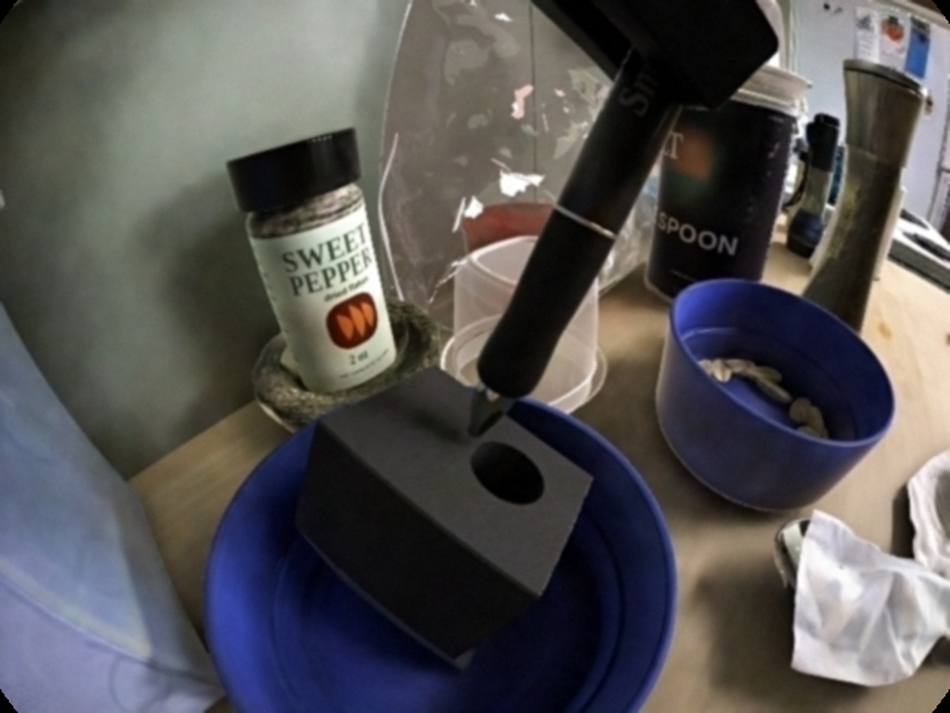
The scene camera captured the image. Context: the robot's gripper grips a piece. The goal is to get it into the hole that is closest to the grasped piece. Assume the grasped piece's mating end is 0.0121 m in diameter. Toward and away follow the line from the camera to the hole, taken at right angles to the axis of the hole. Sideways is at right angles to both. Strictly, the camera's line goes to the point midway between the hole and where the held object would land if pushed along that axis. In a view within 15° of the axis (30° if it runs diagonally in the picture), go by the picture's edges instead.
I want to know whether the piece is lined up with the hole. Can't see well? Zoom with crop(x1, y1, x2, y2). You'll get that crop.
crop(310, 240, 660, 590)
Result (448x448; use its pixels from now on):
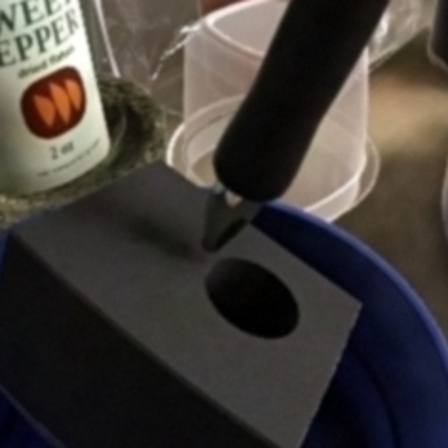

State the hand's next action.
Move the piece 10.2 mm right. Then guide it straight in.
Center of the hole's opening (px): (253, 296)
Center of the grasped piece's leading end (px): (209, 247)
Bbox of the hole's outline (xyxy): [204, 258, 299, 338]
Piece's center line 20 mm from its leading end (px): (263, 146)
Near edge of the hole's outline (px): (236, 327)
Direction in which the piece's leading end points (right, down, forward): [-0.38, 0.80, 0.46]
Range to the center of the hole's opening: 8.3 cm
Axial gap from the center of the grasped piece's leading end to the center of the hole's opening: 2.6 mm
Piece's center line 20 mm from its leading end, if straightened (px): (267, 147)
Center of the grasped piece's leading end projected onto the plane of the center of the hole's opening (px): (202, 259)
